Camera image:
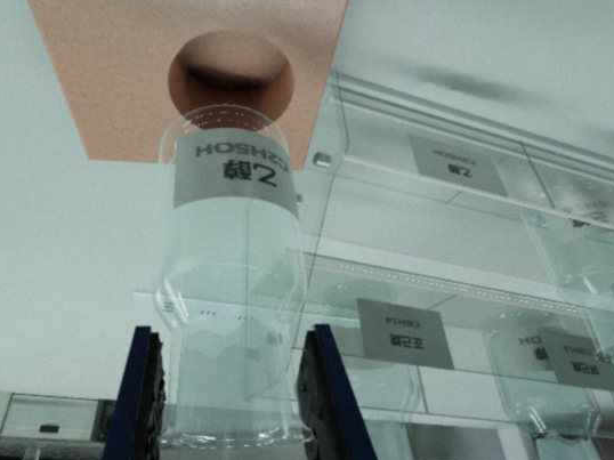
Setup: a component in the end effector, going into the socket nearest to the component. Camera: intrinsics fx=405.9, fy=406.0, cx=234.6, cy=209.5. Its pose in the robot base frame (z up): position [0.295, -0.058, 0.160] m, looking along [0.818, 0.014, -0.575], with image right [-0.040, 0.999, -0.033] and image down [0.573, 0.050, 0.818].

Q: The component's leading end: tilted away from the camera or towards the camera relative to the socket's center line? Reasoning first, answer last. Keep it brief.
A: Leading end at (223, 149)
50 mm back along its center line: (228, 285)
If it were straight, that would be at (214, 282)
The difference has a component of 3.3 px away from the camera
At about 1.52 px/mm, that's 3.3 / 1.52 = 2.2 mm
Its tail end leans asin(2.2 / 50) = 3° that way, so its leading end points towards the camera
Answer: towards

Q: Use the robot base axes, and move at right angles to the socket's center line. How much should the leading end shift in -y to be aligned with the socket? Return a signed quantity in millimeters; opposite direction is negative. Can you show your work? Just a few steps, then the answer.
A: Move right ≈ 1.1 mm, along [0.02, 1.00, 0.00]
Move away from the camera ≈ -9.8 mm, along [1.00, -0.02, 0.00]
y: 1.1 × 1.0 + -9.8 × -0.02 = 1.3 mm
Answer: -1.3

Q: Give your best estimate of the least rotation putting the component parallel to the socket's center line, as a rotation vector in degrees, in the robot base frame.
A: [4, -3, 0]

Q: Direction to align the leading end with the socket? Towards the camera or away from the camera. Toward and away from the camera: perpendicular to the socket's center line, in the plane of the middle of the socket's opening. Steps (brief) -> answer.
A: Leading end at (223, 149), socket at (230, 89)
Gap along the axis ≈ 20.4 mm
Pushed straight in, it lands at (226, 110)
Its miss has a component of 21.2 px away from the camera
Scale that way ≈ 2.17 px/mm
Offset = 21.2 / 2.17 = 9.8 mm
Answer: towards

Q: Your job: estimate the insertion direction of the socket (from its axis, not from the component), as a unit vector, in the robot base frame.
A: [0.00, 0.00, -1.00]

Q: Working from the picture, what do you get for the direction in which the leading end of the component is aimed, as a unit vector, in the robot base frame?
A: [-0.05, -0.08, -1.00]

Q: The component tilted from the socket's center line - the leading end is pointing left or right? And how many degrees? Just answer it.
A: left, 5 deg

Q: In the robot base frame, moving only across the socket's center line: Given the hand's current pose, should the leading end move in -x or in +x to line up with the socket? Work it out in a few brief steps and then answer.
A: Move right ≈ 1.1 mm, along [0.02, 1.00, 0.00]
Move away from the camera ≈ -9.8 mm, along [1.00, -0.02, 0.00]
x: 1.1 × 0.02 + -9.8 × 1.0 = -9.8 mm
Answer: -x

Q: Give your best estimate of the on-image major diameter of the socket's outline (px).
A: 126 px

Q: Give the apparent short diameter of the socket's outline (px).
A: 104 px

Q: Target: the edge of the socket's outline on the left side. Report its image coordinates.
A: (166, 84)

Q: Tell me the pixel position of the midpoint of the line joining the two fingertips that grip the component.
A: (232, 361)

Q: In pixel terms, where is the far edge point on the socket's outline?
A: (227, 135)

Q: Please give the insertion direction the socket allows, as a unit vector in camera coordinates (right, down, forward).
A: [0.03, -0.82, 0.57]

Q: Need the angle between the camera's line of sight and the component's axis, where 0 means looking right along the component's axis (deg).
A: 49 deg
